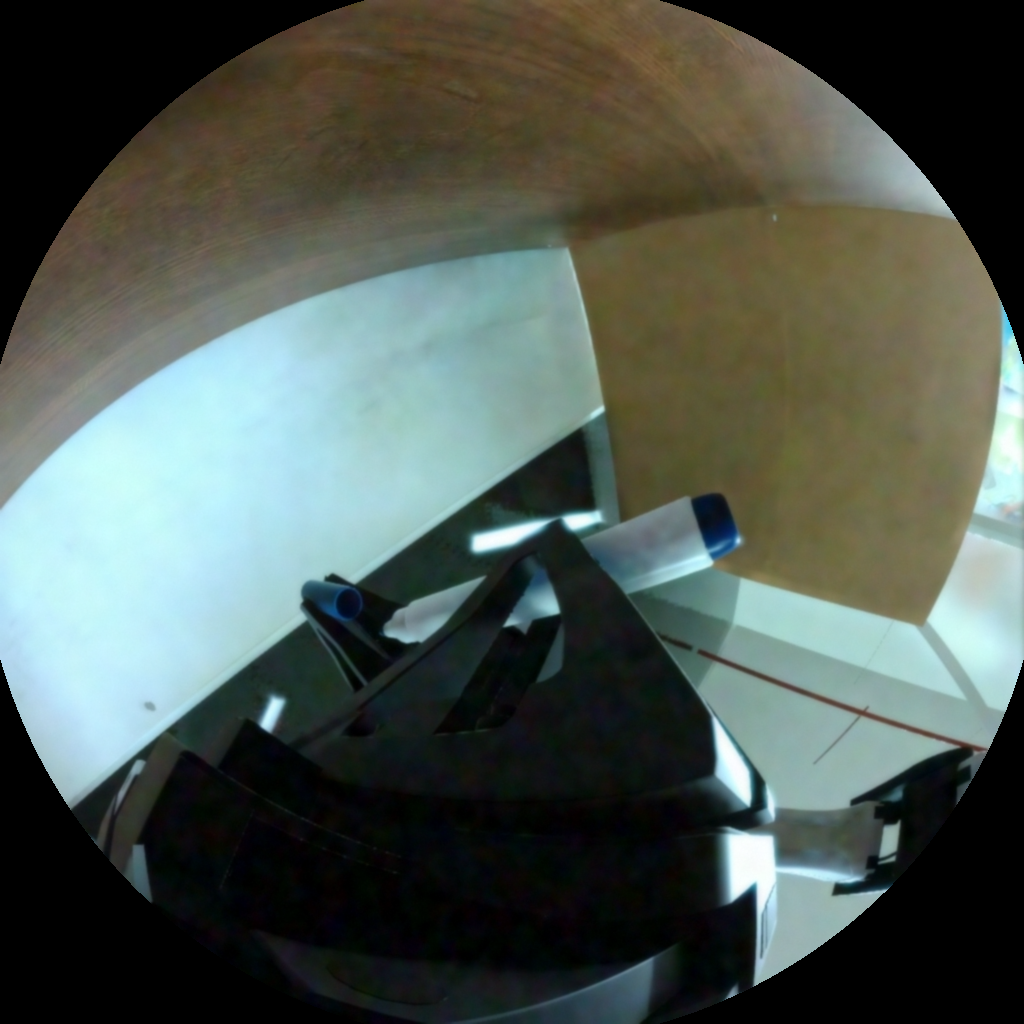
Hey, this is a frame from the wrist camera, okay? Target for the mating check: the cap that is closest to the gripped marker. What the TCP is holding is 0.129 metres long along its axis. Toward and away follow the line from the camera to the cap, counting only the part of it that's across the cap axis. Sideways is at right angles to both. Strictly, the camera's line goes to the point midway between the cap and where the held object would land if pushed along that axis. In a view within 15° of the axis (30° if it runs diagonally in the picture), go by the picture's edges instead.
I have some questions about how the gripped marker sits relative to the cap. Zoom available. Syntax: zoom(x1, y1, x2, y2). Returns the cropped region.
zoom(330, 570, 450, 690)
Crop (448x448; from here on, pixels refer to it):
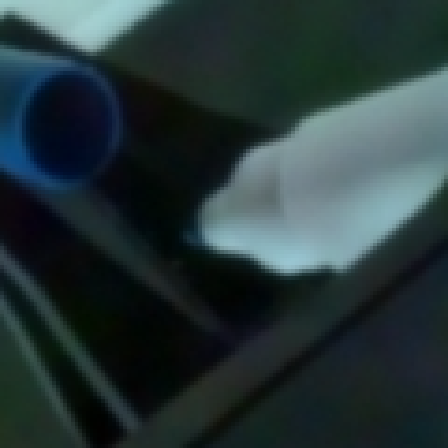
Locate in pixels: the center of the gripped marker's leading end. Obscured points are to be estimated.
(189, 231)
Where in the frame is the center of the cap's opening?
(68, 126)
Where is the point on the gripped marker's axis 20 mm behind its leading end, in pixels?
(297, 204)
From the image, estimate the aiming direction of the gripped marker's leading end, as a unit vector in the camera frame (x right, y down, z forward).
[-0.78, 0.36, 0.51]
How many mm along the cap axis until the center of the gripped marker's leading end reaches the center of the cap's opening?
23.7 mm
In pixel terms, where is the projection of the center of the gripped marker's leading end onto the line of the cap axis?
(182, 157)
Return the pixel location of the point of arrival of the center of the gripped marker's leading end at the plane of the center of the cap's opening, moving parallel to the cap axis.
(75, 192)
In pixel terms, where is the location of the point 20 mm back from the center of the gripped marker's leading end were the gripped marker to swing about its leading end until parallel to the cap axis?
(310, 268)
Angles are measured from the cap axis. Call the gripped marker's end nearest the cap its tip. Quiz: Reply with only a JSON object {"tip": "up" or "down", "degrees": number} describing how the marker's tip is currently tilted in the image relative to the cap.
{"tip": "down", "degrees": 17.2}
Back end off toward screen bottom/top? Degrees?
Toward screen top, 17.2°
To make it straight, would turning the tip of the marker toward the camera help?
Yes
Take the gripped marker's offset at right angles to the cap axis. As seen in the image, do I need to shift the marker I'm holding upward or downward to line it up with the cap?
upward
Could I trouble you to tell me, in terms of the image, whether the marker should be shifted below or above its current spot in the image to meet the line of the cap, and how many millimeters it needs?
Above, 7.5 mm
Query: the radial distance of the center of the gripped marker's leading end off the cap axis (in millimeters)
8.3
